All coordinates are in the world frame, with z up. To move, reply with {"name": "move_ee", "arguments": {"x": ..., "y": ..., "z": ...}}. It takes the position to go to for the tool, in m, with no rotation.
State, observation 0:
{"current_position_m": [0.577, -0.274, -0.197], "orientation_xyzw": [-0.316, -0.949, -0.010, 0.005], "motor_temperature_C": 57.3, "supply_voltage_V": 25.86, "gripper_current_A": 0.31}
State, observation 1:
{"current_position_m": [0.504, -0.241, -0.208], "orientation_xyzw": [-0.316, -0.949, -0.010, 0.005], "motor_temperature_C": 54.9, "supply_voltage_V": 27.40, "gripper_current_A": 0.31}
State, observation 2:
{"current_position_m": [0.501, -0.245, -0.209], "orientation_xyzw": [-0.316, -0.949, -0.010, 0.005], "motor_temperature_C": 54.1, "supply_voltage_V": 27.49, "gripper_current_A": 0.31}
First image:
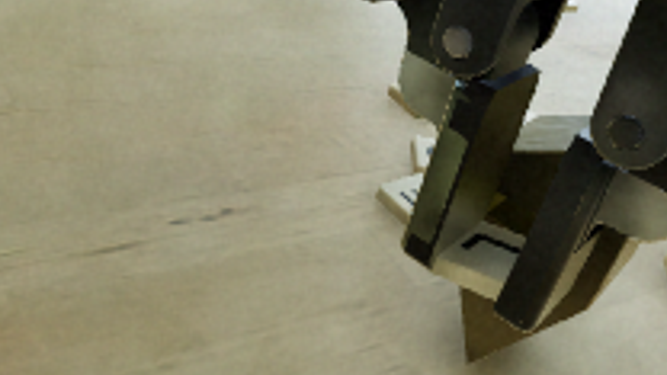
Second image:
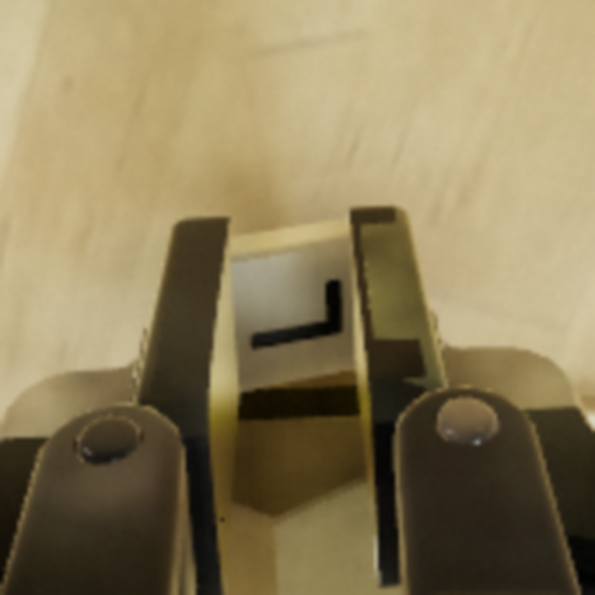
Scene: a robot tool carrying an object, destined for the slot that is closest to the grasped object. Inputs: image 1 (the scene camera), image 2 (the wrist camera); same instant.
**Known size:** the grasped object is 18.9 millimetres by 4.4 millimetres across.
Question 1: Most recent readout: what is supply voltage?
27.49 V
